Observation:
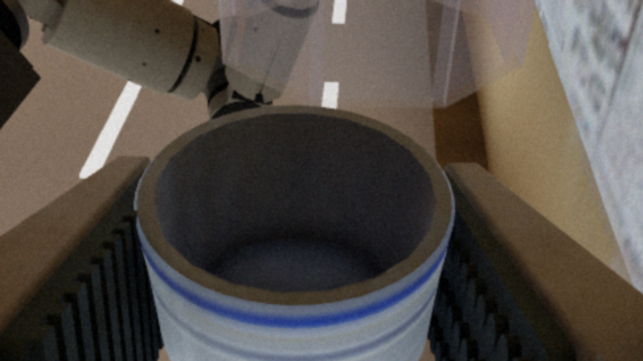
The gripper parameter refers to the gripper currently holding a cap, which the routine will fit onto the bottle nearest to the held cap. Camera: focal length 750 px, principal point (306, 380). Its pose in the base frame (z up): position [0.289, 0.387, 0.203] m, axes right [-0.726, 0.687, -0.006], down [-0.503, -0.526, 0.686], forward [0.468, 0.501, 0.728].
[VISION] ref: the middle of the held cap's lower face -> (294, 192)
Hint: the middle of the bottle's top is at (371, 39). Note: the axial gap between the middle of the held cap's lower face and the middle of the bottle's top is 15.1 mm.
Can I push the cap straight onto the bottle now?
No. Tilt the cap's back end 5 deg towards the camera, pivoting on its leading end. Move the cap 7.1 mm right and 2.2 mm away from the camera. Then guide it straight on.
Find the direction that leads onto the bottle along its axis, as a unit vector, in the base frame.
[0.00, 0.00, -1.00]
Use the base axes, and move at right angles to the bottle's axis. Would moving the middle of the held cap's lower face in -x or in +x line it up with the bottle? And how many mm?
-x, 3.9 mm
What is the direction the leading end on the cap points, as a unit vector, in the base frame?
[-0.07, -0.06, -1.00]
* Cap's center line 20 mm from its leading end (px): (294, 320)
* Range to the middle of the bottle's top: 7.7 cm
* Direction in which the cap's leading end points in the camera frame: [0.01, -0.62, -0.79]
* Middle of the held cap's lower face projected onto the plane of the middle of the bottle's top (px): (294, 48)
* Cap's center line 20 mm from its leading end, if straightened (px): (295, 330)
